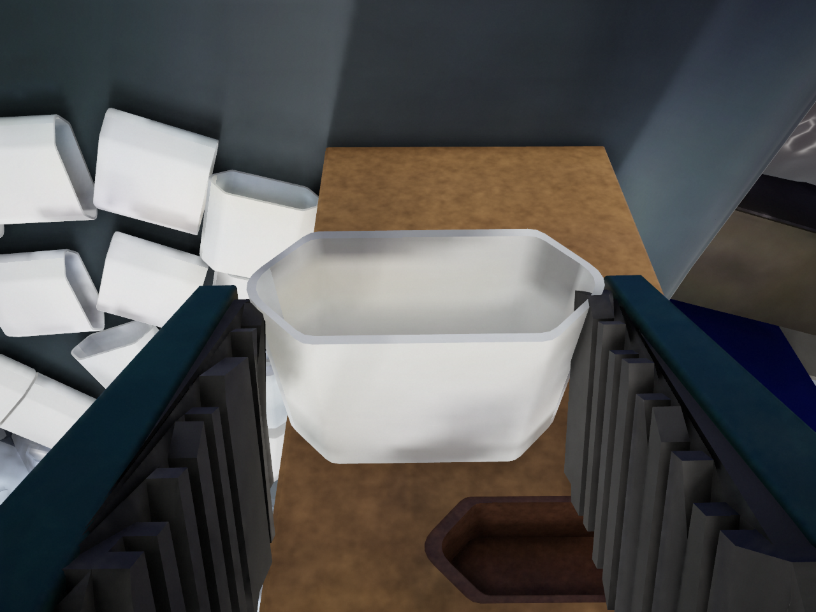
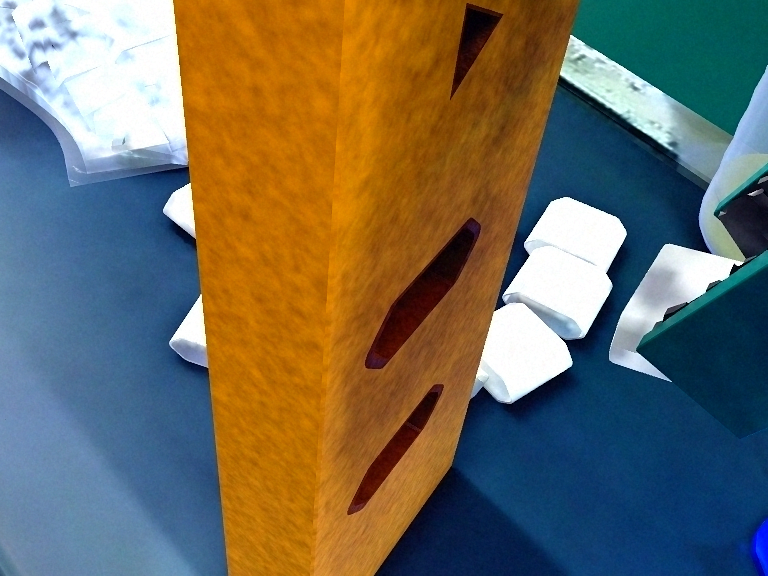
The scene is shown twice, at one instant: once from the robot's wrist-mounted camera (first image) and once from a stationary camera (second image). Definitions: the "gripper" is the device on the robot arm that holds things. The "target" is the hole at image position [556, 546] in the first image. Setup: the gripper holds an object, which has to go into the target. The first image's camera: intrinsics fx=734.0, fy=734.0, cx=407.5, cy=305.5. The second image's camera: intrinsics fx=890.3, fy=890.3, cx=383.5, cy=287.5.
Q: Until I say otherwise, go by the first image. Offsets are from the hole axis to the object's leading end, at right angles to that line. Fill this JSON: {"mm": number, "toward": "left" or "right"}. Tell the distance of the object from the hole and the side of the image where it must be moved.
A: {"mm": 22.6, "toward": "right"}
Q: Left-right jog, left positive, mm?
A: -22.6 mm
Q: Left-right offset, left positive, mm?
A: 22.6 mm
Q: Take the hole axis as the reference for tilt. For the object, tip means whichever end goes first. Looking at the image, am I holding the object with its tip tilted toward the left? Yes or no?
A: Yes
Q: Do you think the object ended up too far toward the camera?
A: Yes
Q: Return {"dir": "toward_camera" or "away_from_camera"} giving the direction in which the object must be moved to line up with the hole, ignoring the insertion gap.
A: {"dir": "away_from_camera"}
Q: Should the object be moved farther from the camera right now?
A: Yes
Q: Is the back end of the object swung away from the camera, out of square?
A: No
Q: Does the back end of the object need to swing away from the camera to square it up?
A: Yes
